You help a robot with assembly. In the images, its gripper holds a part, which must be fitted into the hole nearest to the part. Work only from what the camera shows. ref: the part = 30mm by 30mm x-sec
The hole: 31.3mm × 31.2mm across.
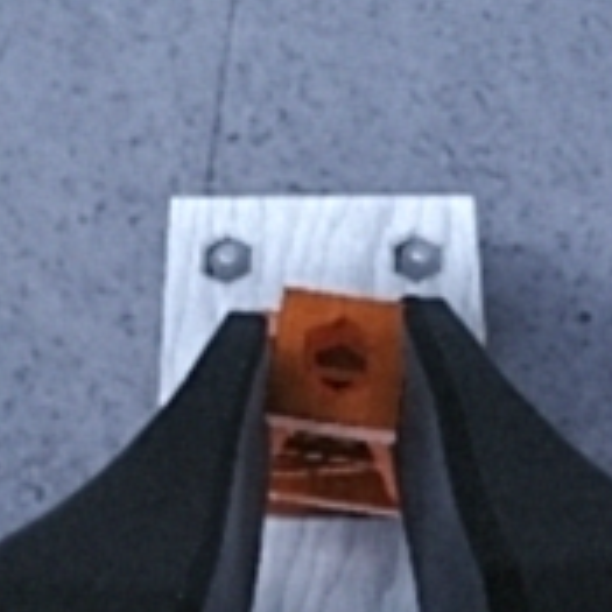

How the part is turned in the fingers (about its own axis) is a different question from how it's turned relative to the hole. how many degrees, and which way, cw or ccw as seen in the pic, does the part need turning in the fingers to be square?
9° ccw
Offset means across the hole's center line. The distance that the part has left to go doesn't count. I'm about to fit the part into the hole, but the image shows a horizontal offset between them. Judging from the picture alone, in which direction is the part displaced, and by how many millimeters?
Right, 2.0 mm.
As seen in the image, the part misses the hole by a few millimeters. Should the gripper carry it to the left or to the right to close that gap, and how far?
To the left, 2.0 mm
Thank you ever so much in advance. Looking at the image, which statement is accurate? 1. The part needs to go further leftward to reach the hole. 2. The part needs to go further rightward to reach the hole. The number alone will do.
1
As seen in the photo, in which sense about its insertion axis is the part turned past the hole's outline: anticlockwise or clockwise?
clockwise
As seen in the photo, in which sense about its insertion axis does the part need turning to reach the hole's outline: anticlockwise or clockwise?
anticlockwise
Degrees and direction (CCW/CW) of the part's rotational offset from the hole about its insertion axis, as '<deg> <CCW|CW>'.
9 CW
